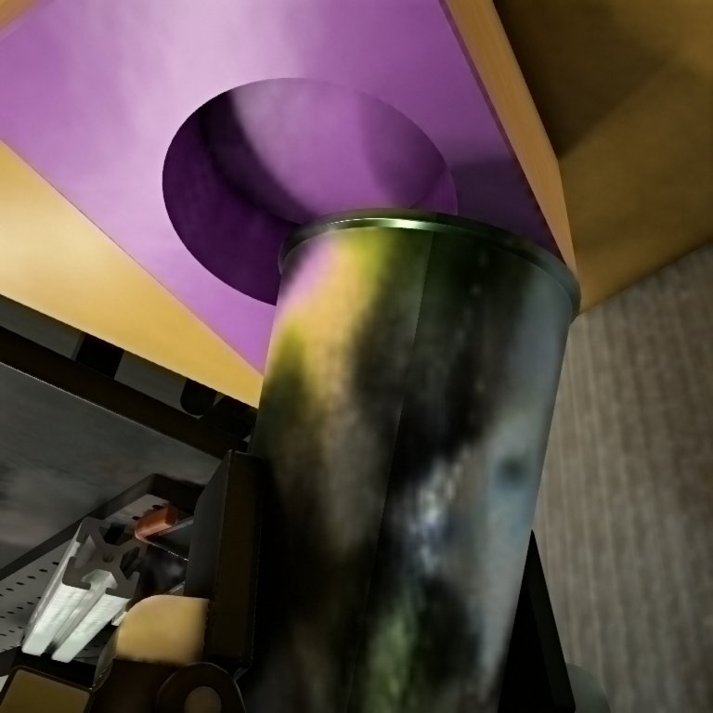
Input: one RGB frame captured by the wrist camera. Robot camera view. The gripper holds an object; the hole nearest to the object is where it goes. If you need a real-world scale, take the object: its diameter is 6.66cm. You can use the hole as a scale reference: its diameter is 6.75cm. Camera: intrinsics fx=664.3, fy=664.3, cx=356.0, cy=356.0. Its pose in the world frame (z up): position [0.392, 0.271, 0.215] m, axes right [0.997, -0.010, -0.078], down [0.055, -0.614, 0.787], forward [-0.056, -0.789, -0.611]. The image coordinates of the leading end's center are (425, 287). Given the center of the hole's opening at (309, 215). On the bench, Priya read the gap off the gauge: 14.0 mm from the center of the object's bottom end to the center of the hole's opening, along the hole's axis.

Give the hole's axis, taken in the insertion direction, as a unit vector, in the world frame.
[0.00, 0.00, -1.00]

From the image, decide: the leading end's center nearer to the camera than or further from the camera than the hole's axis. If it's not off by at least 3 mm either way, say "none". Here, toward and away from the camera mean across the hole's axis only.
further

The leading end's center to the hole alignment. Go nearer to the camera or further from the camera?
nearer

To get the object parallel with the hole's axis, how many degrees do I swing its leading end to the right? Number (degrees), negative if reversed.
-5.8

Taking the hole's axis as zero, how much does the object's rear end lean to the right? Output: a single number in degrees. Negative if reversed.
-5.8

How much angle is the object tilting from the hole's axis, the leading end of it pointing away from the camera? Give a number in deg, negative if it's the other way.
-20.8

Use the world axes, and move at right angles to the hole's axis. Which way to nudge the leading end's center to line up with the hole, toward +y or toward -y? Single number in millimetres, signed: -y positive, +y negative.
-7

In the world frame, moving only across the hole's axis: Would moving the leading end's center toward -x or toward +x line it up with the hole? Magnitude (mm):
-x, 27 mm

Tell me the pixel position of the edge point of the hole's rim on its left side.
(164, 201)

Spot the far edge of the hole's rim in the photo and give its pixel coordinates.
(309, 312)

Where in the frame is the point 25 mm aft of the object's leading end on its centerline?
(406, 393)

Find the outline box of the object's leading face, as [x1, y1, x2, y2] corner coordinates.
[279, 208, 580, 341]

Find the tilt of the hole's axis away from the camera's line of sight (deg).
41.1°

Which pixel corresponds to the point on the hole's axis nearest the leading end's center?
(301, 258)

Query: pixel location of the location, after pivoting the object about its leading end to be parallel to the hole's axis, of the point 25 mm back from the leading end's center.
(423, 377)

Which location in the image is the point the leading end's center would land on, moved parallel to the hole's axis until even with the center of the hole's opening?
(426, 244)
